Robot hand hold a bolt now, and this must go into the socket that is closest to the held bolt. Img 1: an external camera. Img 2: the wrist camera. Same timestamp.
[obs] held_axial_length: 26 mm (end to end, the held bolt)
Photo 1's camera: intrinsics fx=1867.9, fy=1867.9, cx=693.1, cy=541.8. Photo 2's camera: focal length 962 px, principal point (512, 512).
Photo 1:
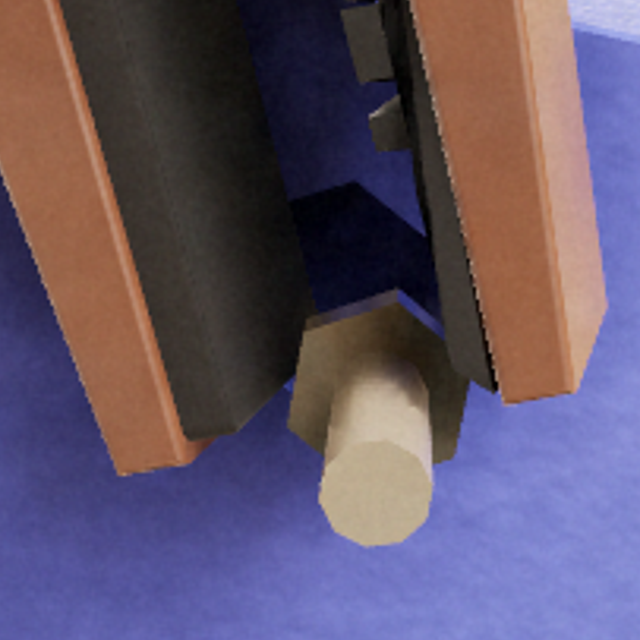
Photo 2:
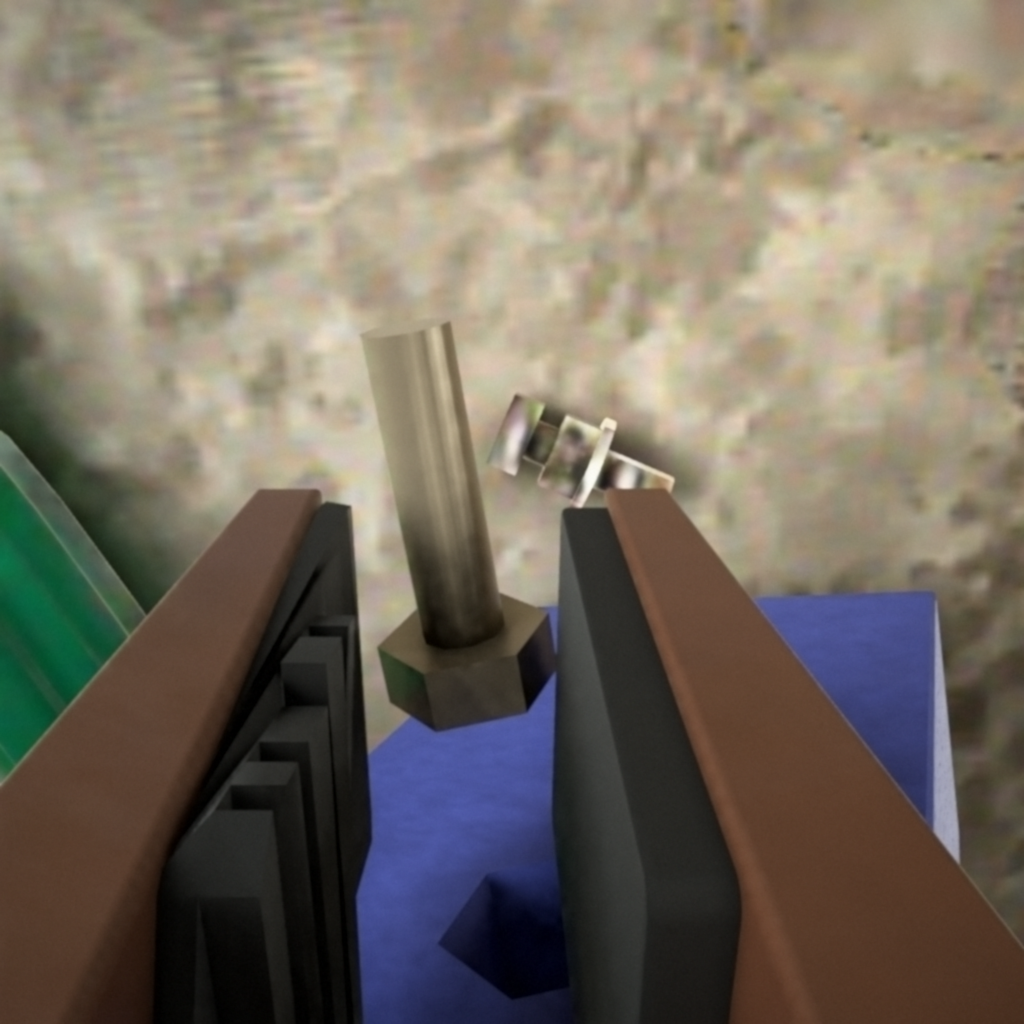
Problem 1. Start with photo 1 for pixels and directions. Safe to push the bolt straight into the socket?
Not yet. Tilt the bolt's back end 2° right and 7° to the far side, pivoting on its leading end. Shift the bolt 3 mm left. Then slide it straight in.
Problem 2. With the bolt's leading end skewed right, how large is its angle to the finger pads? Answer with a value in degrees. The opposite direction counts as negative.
-10
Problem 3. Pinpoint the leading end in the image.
(381, 380)
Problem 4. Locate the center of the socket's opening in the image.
(334, 297)
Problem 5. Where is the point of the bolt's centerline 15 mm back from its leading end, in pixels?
(378, 439)
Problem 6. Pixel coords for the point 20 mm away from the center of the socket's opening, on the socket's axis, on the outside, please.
(339, 393)
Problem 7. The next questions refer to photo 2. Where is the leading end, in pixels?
(474, 684)
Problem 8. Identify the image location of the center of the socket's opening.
(558, 916)
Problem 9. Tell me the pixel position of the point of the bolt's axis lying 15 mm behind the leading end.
(436, 490)
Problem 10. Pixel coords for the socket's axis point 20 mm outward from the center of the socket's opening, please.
(511, 673)
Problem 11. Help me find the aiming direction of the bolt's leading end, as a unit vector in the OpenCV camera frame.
[0.16, 0.93, 0.33]
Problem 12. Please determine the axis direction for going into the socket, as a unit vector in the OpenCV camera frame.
[0.18, 0.96, 0.20]
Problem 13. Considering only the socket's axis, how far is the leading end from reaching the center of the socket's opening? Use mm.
20 mm
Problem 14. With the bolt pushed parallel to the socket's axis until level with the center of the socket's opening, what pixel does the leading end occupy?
(522, 923)
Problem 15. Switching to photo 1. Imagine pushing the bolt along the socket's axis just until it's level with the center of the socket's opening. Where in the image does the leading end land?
(370, 287)
